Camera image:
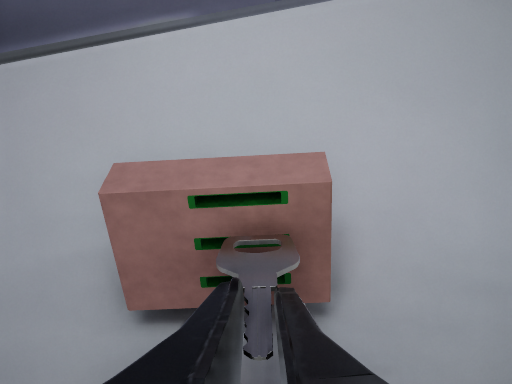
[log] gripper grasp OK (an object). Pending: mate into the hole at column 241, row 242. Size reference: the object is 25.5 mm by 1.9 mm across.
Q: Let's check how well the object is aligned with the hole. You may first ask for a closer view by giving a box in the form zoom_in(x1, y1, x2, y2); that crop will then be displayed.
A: zoom_in(100, 130, 340, 370)
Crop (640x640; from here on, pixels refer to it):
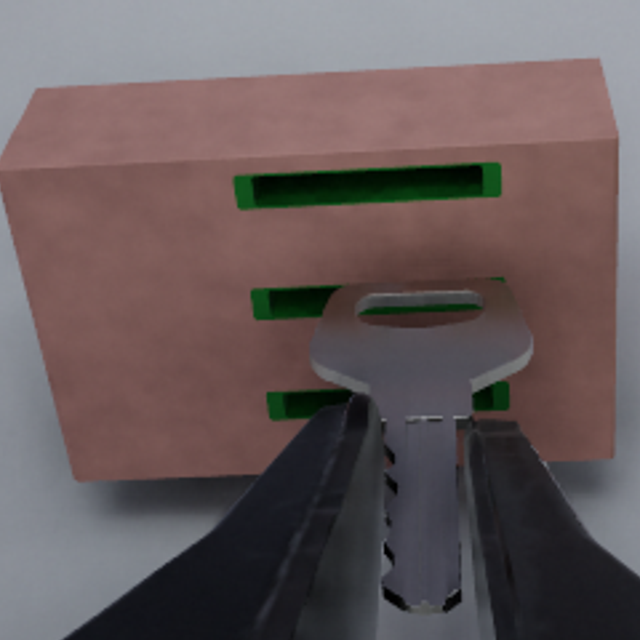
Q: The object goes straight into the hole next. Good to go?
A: Not yet. Move the object 5.2 mm left and 5.8 mm away from the camera. Then push it straight in.
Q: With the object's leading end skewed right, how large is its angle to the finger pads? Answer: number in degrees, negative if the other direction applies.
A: 0
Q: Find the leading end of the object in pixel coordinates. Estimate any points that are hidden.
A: (420, 286)
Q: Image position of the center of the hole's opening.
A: (378, 298)
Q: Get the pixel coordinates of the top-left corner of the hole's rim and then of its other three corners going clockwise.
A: (267, 290), (487, 279), (488, 307), (271, 317)
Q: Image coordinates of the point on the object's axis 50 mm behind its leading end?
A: (420, 607)
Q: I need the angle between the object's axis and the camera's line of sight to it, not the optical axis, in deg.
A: 35°
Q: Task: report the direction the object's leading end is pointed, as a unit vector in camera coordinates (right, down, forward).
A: [0.00, -0.50, 0.86]
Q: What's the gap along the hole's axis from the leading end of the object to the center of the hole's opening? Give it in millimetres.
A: 5.0 mm
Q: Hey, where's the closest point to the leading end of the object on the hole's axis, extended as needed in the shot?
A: (377, 322)
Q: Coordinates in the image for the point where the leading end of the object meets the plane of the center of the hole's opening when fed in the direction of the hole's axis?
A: (420, 262)
